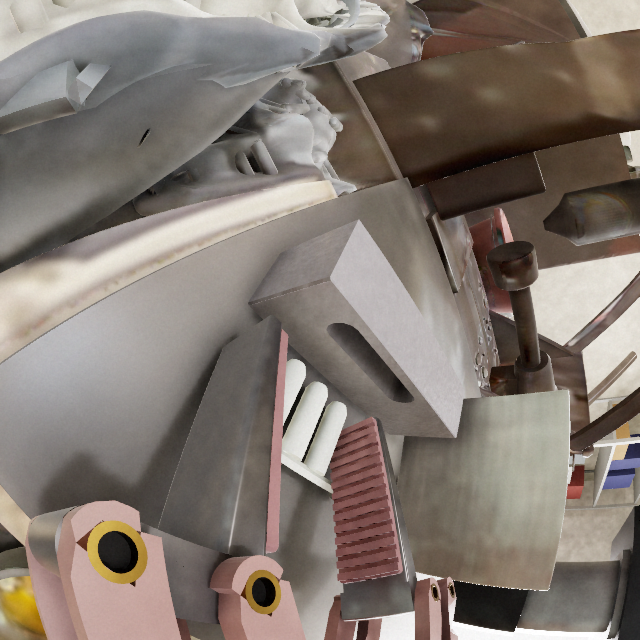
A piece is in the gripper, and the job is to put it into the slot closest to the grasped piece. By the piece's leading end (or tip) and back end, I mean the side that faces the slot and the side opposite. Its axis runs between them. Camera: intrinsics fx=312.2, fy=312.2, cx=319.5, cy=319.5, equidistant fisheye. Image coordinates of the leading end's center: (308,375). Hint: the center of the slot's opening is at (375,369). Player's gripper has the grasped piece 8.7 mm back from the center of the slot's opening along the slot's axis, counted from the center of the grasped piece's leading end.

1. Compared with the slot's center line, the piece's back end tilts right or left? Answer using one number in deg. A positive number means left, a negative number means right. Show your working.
Leading end at (308,375)
20 mm back along its center line: (286,425)
If it were straight, that would be at (285,426)
The difference has a component of 0.4 px right
At about 3.09 px/mm, that's 0.4 / 3.09 = 0.1 mm
Its back end leans asin(0.1 / 20) = 0° that way
Answer: 0
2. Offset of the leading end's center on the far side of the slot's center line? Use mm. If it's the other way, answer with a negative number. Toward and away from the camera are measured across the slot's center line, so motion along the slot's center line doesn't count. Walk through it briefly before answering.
Leading end at (308,375), slot at (375,369)
Gap along the axis ≈ 8.7 mm
Pushed straight in, it lands at (317,355)
Its miss has a component of 7.8 px away from the camera
Scale that way ≈ 1.31 px/mm
Offset = 7.8 / 1.31 = 6.0 mm
Answer: 6.0
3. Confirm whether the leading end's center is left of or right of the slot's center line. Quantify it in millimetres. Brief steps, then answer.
Leading end at (308,375), slot at (375,369)
Gap along the axis ≈ 8.7 mm
Pushed straight in, it lands at (317,355)
Its miss has a component of 59.1 px left
Scale that way ≈ 2.83 px/mm
Offset = 59.1 / 2.83 = 20.9 mm
Answer: Left, 20.9 mm
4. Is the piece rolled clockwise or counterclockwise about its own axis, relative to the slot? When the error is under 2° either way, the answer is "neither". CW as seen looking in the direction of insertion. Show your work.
Across its leading end, its midline runs from (265,331) to (343,409)
Matched to the slot, that would run from (265,331) to (343,410)
So it's rolled about 0°
Answer: neither
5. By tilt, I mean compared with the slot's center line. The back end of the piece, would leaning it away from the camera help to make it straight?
Yes
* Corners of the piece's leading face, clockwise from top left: (258,333), (272,329), (351,409), (336,410)
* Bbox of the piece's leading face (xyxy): [258, 329, 351, 410]
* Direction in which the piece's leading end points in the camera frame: [0.34, -0.70, 0.62]
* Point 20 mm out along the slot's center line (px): (357,421)
